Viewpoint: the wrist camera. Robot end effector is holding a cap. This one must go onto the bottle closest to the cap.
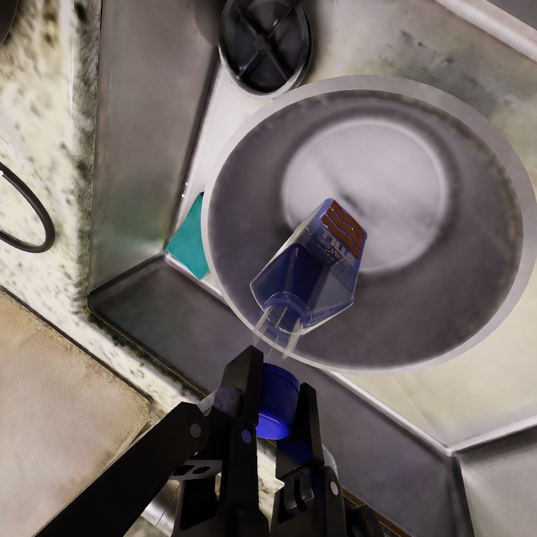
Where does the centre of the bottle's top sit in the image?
[271, 342]
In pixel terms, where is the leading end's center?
[269, 380]
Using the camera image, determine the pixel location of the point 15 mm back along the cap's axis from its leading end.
[261, 409]
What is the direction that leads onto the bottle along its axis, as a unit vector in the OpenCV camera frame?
[0.37, -0.46, 0.80]
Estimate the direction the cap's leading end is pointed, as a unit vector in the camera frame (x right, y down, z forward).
[0.25, -0.62, 0.74]
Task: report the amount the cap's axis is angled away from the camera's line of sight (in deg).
64 degrees
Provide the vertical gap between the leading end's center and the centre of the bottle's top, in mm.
19.7 mm
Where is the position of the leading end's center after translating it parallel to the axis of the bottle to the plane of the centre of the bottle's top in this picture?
[282, 352]
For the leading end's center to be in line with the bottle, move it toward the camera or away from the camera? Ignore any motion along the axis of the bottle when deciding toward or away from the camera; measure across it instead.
toward
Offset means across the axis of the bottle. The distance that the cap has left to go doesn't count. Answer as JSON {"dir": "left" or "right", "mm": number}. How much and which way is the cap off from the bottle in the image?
{"dir": "right", "mm": 7.9}
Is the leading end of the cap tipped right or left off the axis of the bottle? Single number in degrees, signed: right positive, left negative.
-10
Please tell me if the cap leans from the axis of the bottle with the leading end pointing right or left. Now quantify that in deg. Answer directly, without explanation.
left, 10 degrees
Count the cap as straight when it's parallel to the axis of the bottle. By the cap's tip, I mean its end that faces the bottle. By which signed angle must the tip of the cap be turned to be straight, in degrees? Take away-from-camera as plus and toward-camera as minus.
+7°
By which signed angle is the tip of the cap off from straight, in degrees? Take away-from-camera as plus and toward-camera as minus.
-7°
